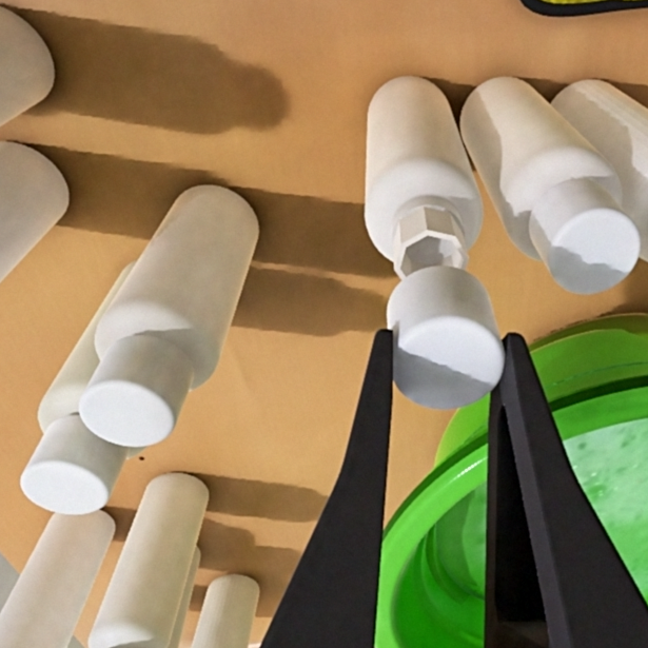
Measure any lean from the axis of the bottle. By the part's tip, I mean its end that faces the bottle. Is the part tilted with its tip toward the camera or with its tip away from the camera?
It's tilted 2° with its tip away from the camera.
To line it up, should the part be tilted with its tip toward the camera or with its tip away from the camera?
Tilt it 2° with its tip toward the camera.
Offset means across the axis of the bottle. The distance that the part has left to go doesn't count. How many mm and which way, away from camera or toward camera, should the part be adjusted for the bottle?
1.7 mm toward the camera.
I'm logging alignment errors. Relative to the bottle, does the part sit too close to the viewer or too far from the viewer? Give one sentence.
It sits too far from the viewer.
